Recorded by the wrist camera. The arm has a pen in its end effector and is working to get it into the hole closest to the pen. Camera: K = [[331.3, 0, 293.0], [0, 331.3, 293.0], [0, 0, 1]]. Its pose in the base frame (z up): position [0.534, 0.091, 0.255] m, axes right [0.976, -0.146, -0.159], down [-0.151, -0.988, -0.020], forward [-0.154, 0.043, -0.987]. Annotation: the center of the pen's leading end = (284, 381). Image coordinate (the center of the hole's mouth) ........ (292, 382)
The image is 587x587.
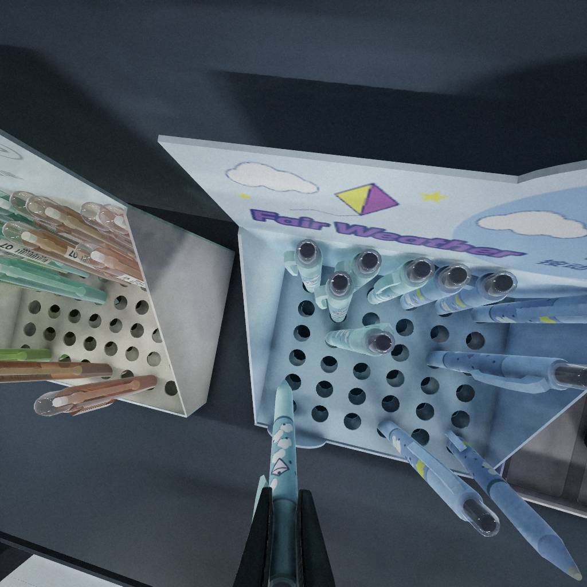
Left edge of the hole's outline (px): (284, 381)
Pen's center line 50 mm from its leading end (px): (283, 424)
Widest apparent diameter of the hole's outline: 17 px
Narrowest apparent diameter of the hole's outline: 16 px
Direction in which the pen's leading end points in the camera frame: [-0.02, -0.19, 0.98]
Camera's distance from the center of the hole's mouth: 23.6 cm
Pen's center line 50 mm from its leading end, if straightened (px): (266, 404)
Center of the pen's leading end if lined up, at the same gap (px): (290, 386)
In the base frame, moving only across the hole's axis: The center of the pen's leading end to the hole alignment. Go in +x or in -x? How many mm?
+x, 3.2 mm
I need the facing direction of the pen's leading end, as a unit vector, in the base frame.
[-0.14, 0.23, -0.96]
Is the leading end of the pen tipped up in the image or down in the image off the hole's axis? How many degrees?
Up, 12°
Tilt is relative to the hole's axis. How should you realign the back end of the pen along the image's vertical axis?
Tilt it up
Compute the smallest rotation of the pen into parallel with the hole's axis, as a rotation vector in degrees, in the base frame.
[-13, -8, 0]
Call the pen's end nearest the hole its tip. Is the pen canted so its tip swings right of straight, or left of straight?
Left
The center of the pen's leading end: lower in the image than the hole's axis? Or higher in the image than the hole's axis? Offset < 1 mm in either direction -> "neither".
Higher
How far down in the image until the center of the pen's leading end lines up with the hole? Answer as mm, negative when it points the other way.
3.2
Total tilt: 16°
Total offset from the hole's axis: 4.9 mm
